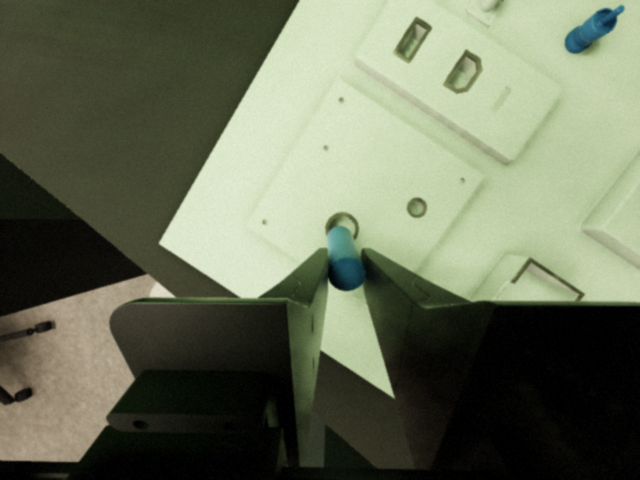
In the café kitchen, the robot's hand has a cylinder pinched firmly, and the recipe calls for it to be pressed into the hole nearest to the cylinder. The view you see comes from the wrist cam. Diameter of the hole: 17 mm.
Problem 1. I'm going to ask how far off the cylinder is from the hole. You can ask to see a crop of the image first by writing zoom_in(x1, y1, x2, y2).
zoom_in(260, 200, 360, 300)
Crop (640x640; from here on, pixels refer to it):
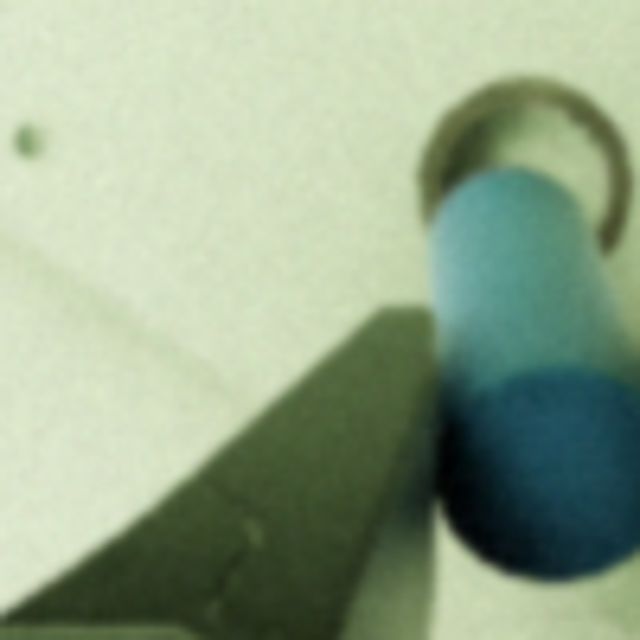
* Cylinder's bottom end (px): (509, 244)
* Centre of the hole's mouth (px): (525, 188)
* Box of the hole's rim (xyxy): [440, 103, 610, 272]
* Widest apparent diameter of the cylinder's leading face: 165 px
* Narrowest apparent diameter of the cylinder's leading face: 155 px
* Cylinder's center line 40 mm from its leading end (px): (544, 417)
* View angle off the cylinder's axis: 18°
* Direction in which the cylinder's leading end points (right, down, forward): [0.02, -0.32, 0.95]
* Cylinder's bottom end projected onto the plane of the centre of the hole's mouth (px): (507, 239)
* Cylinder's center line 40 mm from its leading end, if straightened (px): (531, 288)

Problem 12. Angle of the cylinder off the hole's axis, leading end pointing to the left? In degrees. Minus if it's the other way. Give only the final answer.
1

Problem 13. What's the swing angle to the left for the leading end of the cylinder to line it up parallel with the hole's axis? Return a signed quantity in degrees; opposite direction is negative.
-1

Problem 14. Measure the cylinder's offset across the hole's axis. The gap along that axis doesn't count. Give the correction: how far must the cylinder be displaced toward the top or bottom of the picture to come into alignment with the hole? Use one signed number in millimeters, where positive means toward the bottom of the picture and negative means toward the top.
-5.2 mm

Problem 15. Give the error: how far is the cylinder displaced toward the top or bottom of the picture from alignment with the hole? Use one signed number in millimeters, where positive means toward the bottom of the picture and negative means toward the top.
+5.2 mm

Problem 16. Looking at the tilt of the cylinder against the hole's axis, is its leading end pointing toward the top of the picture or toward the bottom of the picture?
Up

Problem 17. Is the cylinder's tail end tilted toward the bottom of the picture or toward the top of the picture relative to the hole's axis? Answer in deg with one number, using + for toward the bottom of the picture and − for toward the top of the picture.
14
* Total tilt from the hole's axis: 14°
